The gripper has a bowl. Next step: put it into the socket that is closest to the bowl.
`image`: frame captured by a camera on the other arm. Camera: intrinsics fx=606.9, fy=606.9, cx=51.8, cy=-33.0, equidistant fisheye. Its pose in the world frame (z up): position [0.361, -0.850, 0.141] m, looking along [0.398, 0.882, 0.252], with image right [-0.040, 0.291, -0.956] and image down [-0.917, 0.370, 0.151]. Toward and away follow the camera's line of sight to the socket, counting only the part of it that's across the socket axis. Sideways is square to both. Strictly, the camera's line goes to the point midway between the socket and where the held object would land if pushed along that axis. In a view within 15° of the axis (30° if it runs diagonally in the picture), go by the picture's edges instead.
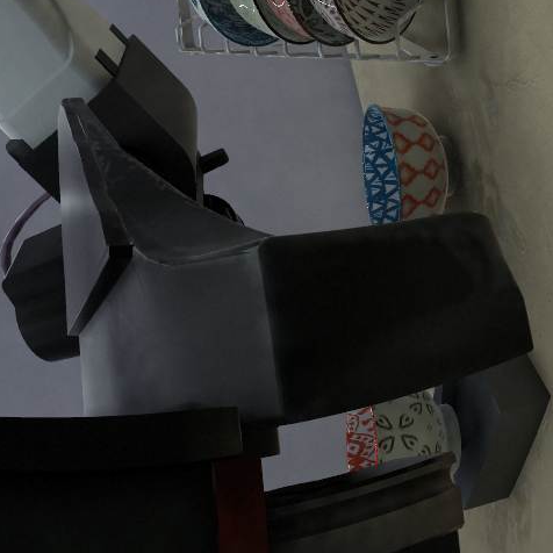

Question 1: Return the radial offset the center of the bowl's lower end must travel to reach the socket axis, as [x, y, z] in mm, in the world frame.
[8.5, 24.2, 0.0]
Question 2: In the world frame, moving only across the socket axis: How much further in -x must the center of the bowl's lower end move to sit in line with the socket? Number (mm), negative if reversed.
-8.5
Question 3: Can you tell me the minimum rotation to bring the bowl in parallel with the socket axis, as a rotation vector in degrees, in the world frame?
[1, 0, 0]
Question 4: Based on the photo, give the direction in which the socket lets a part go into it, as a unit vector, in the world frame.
[0.00, 0.00, -1.00]
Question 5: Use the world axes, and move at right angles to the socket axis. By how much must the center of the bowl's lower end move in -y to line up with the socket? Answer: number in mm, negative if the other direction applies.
-24.2
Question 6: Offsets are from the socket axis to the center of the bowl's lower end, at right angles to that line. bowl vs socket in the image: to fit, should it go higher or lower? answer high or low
high
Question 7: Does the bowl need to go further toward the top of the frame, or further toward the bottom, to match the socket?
Further toward the top
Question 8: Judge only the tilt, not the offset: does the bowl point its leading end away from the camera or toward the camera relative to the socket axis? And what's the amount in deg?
1 deg toward
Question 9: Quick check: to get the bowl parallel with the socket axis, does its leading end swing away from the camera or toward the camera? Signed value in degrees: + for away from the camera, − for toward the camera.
1
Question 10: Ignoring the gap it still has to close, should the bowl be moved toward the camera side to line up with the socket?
No
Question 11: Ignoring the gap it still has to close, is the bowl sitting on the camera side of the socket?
Yes
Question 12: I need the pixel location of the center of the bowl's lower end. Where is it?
(450, 439)
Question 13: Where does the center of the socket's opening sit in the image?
(455, 411)
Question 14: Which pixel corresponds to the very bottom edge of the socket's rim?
(459, 454)
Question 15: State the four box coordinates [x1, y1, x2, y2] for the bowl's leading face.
[439, 403, 461, 474]
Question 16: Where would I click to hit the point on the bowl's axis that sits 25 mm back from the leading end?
(412, 448)
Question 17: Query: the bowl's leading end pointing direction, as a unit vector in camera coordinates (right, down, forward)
[0.95, -0.16, -0.26]
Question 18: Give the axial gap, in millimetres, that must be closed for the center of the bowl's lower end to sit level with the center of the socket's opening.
11.0 mm
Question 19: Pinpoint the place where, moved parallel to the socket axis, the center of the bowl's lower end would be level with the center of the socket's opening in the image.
(466, 434)
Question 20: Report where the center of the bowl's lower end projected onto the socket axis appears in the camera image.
(439, 415)
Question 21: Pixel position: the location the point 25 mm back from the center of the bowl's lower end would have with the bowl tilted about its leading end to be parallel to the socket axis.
(412, 448)
